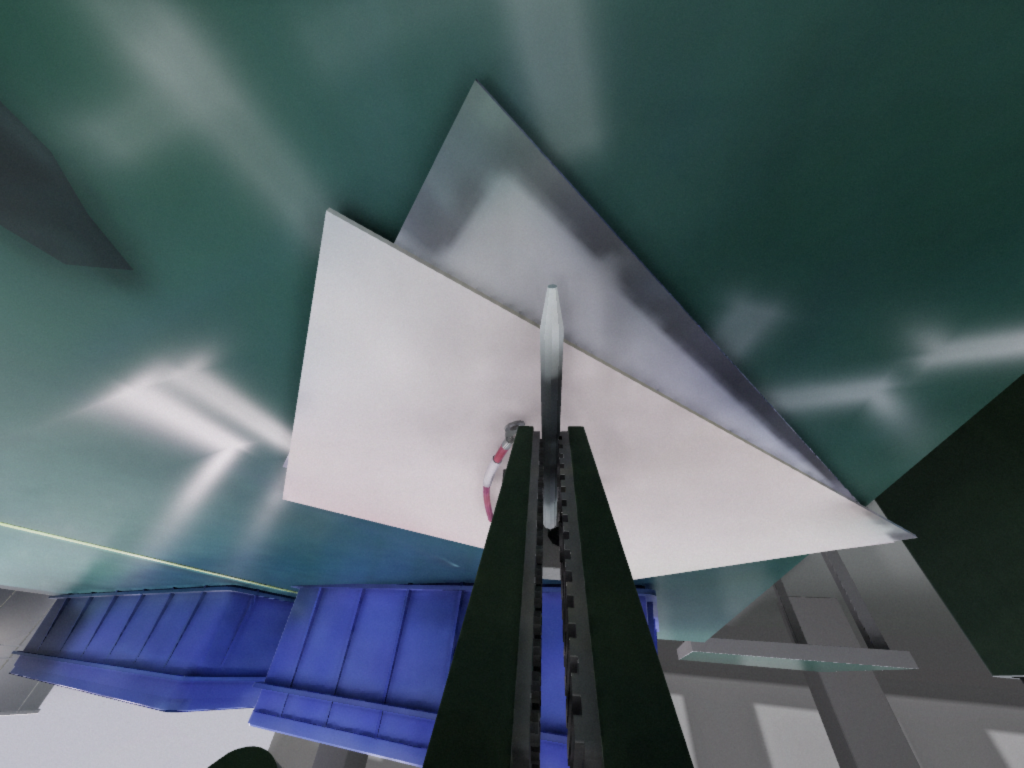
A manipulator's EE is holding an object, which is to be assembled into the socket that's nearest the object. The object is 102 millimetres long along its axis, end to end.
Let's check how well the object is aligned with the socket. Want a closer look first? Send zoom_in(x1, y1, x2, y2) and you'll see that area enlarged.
zoom_in(500, 480, 600, 580)
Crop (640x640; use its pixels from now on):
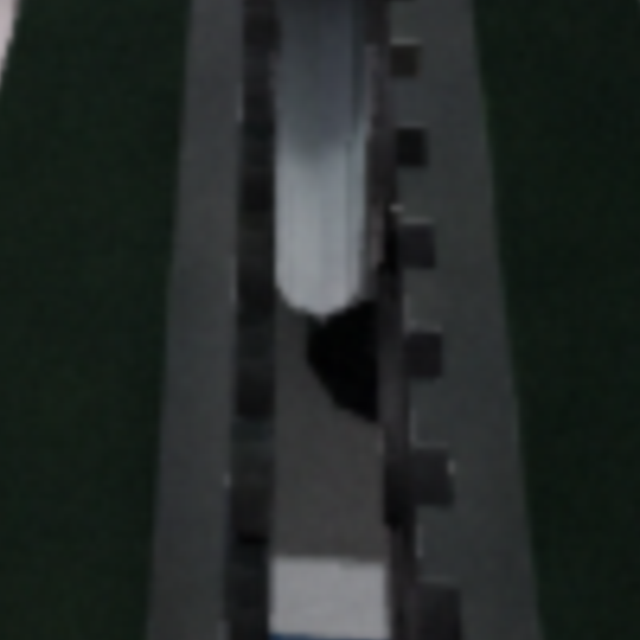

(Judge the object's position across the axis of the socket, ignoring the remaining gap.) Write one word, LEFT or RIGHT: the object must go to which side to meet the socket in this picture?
RIGHT

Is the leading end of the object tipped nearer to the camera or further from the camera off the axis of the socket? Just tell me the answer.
nearer

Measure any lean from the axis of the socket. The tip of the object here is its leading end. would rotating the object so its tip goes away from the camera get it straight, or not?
yes

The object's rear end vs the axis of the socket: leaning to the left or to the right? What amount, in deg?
left, 2 deg

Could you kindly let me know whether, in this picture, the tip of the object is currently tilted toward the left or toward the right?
The tip is tilted toward the right.

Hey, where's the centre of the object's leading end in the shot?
(317, 279)

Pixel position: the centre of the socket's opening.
(388, 336)

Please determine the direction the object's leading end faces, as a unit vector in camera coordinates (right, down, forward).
[0.07, 0.76, 0.65]

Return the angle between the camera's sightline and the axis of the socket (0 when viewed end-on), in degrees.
17 deg

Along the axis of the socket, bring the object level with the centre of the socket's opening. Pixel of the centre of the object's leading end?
(314, 324)

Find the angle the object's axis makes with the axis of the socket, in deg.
8 deg
